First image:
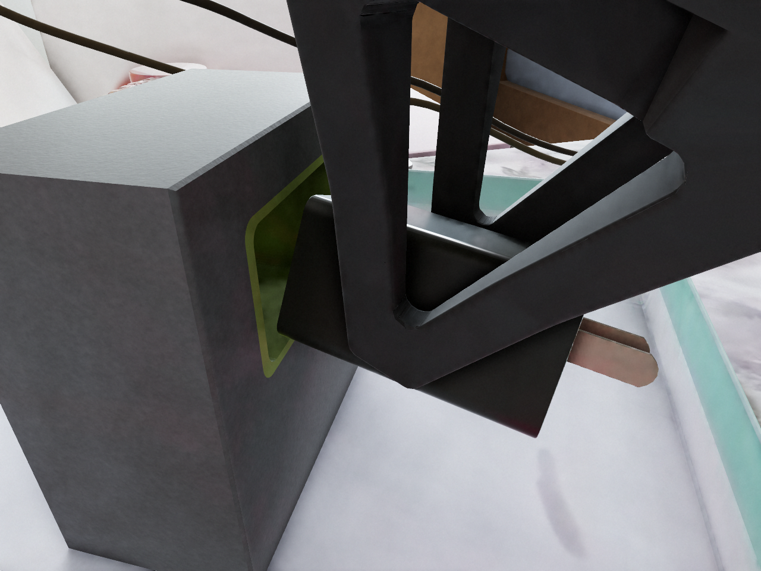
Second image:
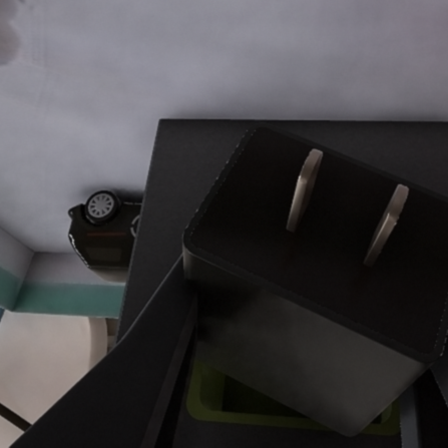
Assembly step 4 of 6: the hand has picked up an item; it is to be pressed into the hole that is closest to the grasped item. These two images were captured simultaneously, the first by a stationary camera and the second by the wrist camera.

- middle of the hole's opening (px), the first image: (302, 253)
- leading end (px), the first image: (333, 257)
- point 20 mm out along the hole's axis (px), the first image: (390, 263)
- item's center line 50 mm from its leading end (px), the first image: (558, 336)
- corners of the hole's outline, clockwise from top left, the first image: (251, 229), (330, 155), (336, 268), (270, 368)
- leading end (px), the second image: (292, 336)
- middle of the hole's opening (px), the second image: (296, 344)
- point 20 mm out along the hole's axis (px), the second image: (291, 325)
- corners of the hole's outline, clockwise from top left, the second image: (214, 275), (387, 283), (392, 425), (197, 409)
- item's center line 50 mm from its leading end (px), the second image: (332, 231)
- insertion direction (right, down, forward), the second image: [0.10, 0.52, 0.85]
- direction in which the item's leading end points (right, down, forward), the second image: [-0.09, 0.62, 0.78]
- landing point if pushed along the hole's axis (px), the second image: (294, 342)
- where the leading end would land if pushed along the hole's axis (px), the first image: (303, 253)
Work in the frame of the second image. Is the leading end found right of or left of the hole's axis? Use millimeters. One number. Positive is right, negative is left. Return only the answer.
0
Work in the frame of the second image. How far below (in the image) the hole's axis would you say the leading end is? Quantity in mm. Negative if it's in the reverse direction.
0
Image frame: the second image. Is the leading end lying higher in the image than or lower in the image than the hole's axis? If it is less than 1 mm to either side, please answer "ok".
ok
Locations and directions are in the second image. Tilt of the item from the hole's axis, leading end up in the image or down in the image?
down
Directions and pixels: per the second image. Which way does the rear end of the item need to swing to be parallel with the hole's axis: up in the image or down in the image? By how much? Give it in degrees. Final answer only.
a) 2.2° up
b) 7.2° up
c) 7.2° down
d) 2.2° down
c
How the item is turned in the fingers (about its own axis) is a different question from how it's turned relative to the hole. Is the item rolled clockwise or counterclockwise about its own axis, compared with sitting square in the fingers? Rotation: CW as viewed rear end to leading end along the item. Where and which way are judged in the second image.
clockwise
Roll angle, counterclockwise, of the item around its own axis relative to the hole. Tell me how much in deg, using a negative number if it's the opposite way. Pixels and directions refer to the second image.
-20.0
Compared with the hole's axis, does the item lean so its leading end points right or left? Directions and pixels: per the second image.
left
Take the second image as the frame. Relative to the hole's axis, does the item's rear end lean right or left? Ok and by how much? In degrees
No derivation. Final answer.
right, 10.8°
